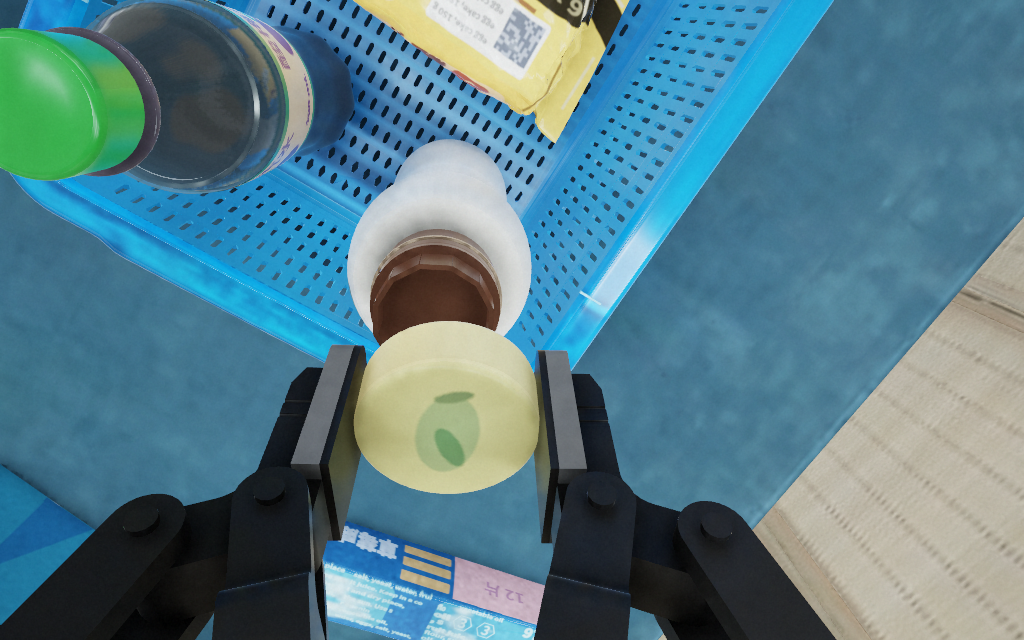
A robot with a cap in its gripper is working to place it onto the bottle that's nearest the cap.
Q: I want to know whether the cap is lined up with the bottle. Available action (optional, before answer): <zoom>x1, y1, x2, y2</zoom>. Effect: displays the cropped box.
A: <zoom>260, 170, 620, 530</zoom>
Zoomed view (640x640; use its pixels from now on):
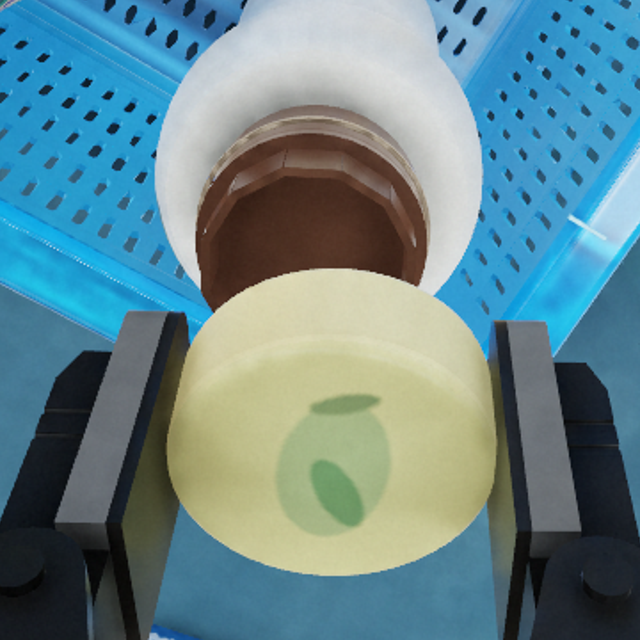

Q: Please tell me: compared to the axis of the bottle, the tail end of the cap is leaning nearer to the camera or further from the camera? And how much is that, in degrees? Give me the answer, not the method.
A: 16° further

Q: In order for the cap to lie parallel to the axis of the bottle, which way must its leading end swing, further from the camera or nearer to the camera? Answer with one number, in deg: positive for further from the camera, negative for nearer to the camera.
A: 16

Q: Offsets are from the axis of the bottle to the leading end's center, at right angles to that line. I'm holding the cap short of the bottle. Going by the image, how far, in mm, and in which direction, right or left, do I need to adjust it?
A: 5.7 mm, left

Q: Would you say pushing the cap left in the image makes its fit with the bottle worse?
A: No

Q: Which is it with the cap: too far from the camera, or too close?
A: Too far from the camera, 3.1 mm.

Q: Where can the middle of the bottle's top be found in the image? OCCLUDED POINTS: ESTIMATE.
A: [308, 271]

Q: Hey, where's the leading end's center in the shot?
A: [338, 387]

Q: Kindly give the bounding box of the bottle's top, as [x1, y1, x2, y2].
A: [200, 167, 416, 369]

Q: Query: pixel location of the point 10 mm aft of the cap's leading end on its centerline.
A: [335, 441]

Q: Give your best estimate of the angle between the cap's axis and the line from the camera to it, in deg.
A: 42

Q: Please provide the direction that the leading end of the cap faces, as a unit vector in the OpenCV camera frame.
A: [-0.04, -0.58, 0.81]

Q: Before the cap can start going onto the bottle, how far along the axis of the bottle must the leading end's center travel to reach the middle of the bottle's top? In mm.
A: 33.5 mm

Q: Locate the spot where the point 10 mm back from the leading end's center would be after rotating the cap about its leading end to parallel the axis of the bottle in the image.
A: [336, 423]

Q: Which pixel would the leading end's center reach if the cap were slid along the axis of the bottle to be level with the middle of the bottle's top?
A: [343, 293]

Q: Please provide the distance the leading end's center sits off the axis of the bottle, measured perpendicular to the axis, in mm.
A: 6.5

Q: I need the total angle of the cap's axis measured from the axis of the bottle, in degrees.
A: 16
